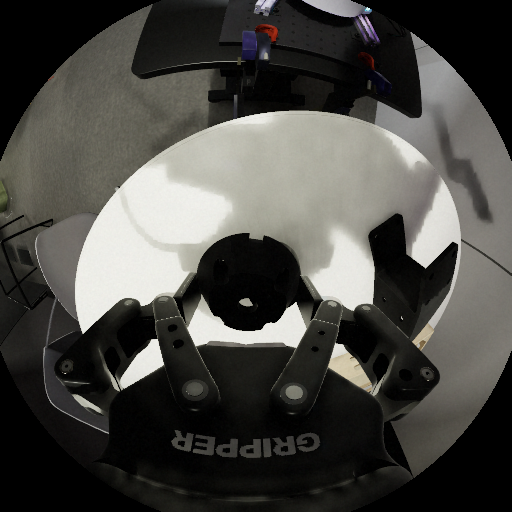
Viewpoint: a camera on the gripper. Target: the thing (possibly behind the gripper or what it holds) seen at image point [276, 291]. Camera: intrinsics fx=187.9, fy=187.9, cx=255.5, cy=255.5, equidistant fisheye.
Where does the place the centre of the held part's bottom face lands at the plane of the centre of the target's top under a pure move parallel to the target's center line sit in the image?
(246, 271)
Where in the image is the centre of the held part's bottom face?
(248, 282)
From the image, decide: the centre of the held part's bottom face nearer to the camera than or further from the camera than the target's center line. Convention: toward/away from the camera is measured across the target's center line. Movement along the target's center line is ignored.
nearer
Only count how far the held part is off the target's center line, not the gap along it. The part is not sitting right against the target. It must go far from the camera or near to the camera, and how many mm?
Far from the camera, by 26 mm.
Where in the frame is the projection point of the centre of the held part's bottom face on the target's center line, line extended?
(280, 303)
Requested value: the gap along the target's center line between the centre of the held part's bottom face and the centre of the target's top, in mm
15
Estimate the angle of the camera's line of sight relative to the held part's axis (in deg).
34.6
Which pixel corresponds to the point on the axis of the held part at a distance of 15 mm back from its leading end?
(247, 296)
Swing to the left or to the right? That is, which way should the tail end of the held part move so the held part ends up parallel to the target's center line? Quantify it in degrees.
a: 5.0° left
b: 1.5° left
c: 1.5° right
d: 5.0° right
d
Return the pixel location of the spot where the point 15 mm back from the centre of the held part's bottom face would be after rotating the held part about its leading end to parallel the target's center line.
(250, 296)
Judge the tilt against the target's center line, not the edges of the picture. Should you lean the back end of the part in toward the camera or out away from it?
away
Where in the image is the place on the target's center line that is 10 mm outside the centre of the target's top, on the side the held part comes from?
(279, 299)
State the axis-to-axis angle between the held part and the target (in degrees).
5.3
